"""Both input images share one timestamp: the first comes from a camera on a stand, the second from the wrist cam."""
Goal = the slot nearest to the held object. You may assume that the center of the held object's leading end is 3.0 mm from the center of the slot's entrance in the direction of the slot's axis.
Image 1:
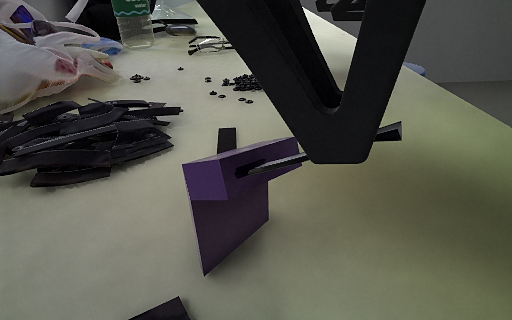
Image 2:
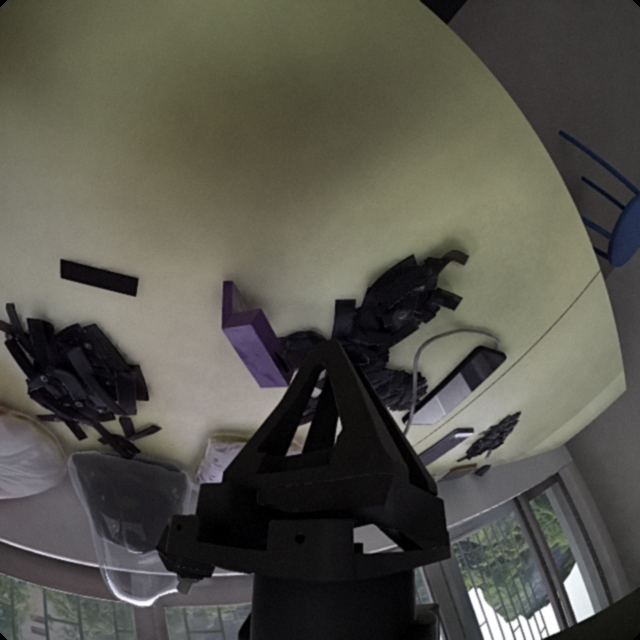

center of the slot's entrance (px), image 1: (251, 168)
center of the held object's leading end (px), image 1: (257, 168)
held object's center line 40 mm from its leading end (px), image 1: (372, 136)
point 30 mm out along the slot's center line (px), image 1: (327, 160)
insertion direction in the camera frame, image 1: [-0.75, 0.09, 0.66]
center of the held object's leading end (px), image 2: (287, 361)
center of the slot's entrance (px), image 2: (282, 361)
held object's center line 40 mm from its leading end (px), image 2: (349, 355)
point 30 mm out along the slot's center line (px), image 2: (331, 357)
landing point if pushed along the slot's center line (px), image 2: (282, 361)
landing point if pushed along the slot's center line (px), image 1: (251, 169)
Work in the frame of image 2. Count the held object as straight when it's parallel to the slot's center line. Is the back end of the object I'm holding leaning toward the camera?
Yes.
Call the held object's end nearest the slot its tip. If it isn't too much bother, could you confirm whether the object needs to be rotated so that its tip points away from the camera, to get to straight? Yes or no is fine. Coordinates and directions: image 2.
No
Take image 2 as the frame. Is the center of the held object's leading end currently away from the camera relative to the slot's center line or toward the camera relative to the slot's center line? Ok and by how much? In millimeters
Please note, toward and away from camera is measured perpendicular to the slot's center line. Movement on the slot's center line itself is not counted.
away, 0.5 mm
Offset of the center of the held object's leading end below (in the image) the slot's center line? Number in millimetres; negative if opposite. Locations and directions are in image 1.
+0.5
